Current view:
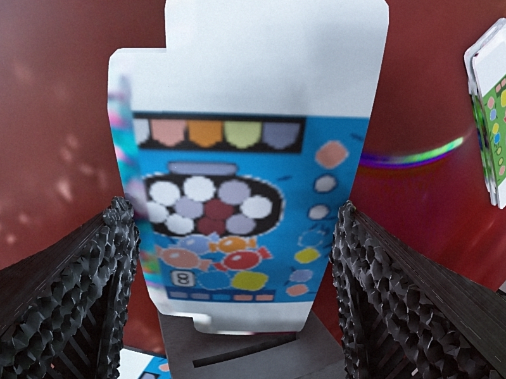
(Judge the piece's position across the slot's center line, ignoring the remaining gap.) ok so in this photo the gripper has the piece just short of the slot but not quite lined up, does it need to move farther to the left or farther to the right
farther to the left
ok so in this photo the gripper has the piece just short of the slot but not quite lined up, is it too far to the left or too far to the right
too far to the right
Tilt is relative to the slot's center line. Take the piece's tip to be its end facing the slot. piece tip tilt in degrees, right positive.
-5
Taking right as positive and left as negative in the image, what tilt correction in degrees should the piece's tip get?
5°
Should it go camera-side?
Yes.
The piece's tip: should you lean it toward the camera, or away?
toward
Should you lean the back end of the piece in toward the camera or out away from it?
away
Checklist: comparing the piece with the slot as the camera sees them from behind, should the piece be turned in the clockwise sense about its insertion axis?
No
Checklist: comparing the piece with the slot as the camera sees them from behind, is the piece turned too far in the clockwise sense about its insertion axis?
Yes
